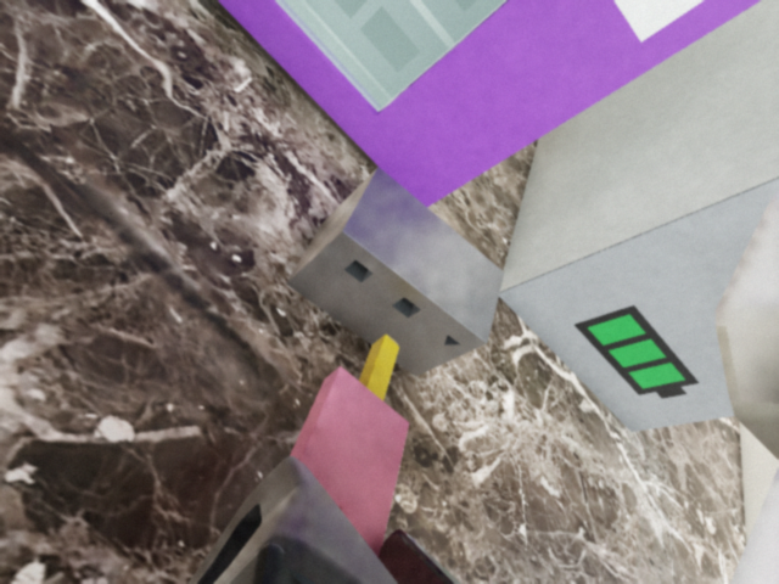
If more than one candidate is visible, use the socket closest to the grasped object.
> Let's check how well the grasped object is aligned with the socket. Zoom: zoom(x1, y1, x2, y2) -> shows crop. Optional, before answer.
zoom(340, 270, 490, 420)
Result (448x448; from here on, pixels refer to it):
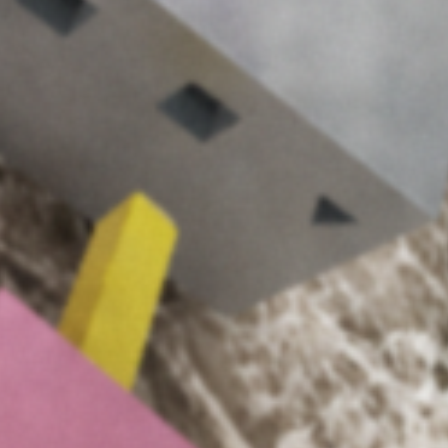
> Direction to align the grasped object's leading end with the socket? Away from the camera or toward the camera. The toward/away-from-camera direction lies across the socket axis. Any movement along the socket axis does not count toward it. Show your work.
Leading end at (141, 213), socket at (198, 112)
Gap along the axis ≈ 12.9 mm
Pushed straight in, it lands at (173, 132)
Its miss has a component of 27.1 px away from the camera
Scale that way ≈ 5.11 px/mm
Offset = 27.1 / 5.11 = 5.3 mm
So: toward
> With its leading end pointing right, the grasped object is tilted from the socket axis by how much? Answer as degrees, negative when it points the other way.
-2
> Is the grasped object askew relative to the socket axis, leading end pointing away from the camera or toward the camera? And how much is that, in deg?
away, 19°
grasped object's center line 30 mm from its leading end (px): (85, 384)
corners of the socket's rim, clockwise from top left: (154, 106), (192, 80), (242, 119), (203, 143)
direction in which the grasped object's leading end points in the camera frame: [0.19, -0.50, 0.85]
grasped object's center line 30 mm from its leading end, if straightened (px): (54, 434)
